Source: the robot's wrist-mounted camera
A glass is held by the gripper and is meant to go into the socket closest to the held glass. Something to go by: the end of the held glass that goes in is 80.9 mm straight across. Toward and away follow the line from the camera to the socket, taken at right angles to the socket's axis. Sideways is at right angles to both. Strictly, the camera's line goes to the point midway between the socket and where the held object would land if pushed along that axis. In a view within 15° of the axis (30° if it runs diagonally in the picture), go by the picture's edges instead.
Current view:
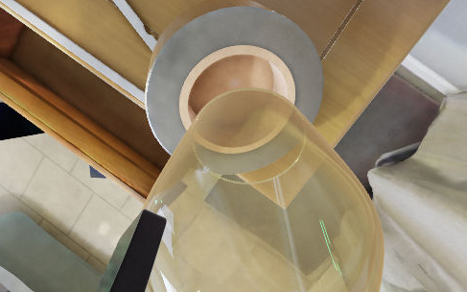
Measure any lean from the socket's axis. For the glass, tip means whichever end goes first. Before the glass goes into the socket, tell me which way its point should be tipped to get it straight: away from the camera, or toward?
Toward
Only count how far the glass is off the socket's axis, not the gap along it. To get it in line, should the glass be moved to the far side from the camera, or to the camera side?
To the far side from the camera, 13.0 mm.
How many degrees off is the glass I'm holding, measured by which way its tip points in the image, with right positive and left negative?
11°
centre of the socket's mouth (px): (239, 105)
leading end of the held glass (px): (248, 140)
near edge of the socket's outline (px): (218, 59)
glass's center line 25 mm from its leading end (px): (250, 167)
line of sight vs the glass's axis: 34°
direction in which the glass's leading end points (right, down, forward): [0.01, -0.55, 0.84]
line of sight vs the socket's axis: 29°
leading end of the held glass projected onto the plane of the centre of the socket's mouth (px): (228, 94)
